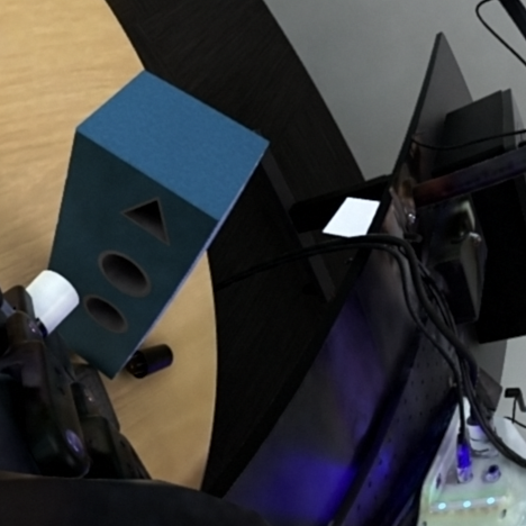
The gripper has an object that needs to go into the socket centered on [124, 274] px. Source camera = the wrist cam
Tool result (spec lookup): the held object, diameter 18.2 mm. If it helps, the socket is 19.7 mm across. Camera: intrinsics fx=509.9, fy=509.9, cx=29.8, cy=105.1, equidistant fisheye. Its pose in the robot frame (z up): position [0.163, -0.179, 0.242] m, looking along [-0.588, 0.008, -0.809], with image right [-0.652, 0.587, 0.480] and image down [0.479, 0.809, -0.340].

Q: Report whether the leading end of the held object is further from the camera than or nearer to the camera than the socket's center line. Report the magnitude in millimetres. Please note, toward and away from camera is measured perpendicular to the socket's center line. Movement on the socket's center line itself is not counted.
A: Further, 17 mm

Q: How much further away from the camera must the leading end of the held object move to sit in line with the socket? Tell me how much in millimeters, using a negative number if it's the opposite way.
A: -17

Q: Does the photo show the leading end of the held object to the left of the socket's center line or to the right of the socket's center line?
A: Left

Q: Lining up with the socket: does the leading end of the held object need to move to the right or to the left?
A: Right

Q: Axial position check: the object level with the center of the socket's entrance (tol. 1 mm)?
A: No
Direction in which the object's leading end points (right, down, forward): [0.66, -0.49, 0.58]
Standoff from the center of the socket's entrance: 13 mm

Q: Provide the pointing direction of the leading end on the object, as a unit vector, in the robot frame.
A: [-1.00, -0.01, 0.02]

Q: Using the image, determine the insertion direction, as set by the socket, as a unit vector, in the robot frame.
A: [-1.00, 0.00, 0.00]

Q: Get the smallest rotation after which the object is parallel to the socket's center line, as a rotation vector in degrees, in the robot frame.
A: [0, -1, 0]
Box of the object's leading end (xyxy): [42, 269, 79, 304]
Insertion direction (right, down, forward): [0.65, -0.48, 0.59]
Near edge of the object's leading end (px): (66, 279)
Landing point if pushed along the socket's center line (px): (80, 266)
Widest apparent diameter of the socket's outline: 54 px
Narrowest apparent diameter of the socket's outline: 28 px

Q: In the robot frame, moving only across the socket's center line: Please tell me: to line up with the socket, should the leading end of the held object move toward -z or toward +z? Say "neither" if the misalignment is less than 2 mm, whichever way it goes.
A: +z
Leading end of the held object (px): (60, 287)

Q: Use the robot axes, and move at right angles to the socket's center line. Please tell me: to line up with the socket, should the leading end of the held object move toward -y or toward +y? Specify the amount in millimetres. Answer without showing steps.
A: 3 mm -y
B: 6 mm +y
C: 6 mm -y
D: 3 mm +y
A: B

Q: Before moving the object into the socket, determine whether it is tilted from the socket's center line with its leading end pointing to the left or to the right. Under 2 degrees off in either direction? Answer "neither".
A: neither
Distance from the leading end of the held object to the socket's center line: 22 mm
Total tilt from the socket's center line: 1 degree
